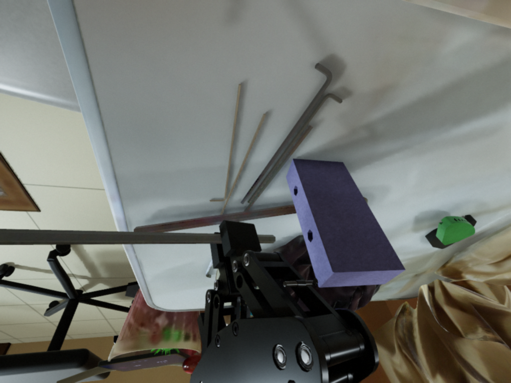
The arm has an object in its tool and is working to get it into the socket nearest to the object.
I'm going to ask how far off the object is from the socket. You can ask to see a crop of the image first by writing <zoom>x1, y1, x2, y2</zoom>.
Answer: <zoom>230, 190, 330, 290</zoom>
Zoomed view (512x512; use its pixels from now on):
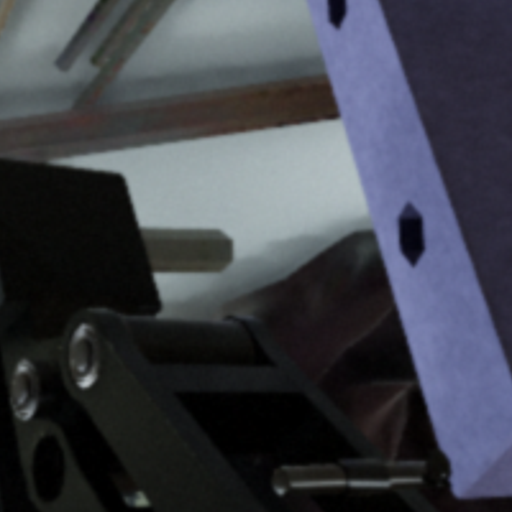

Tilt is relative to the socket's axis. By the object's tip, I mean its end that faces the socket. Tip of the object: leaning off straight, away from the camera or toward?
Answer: Away
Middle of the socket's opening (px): (410, 233)
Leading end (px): (223, 250)
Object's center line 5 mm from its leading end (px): (191, 250)
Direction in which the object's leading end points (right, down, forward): [0.80, 0.13, 0.58]
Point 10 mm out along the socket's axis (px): (337, 234)
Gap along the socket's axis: 25 mm
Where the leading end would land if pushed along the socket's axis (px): (412, 249)
